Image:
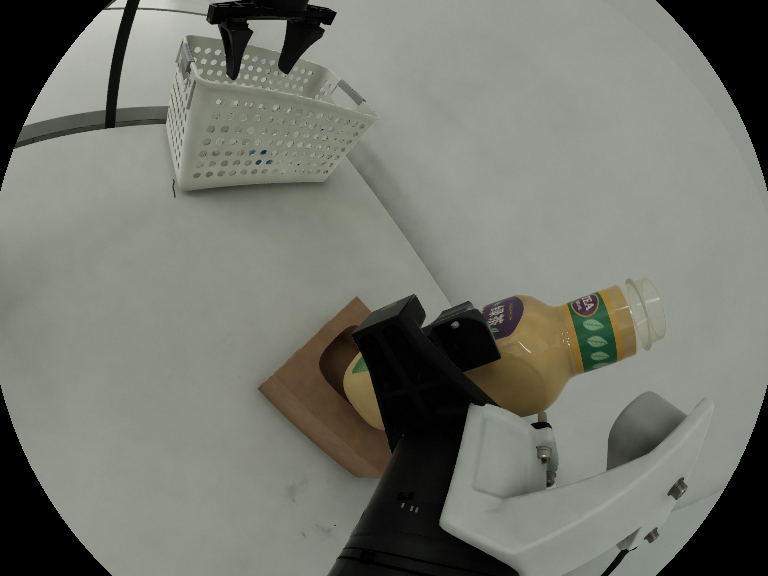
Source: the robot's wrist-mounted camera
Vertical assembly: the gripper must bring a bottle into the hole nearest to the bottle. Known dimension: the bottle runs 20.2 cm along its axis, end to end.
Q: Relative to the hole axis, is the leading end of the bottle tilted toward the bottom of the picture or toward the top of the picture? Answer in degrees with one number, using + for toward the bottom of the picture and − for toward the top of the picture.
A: -11
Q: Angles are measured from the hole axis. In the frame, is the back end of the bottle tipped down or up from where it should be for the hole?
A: down
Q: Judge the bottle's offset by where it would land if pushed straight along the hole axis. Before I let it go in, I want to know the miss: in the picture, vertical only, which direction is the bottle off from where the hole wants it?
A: Down
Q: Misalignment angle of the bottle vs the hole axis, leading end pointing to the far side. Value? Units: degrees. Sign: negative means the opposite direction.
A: -8
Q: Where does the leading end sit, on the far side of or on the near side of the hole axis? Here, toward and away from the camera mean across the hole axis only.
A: near side
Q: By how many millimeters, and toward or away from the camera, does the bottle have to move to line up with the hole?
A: 5 mm away from the camera.
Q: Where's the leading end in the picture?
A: (373, 385)
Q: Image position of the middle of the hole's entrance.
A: (362, 367)
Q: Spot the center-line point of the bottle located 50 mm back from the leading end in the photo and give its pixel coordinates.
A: (427, 376)
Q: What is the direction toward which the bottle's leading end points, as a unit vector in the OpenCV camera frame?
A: [-0.76, 0.33, 0.56]
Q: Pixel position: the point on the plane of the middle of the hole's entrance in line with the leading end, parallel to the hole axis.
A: (367, 388)
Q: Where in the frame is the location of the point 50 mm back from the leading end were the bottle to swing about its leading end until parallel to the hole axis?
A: (416, 367)
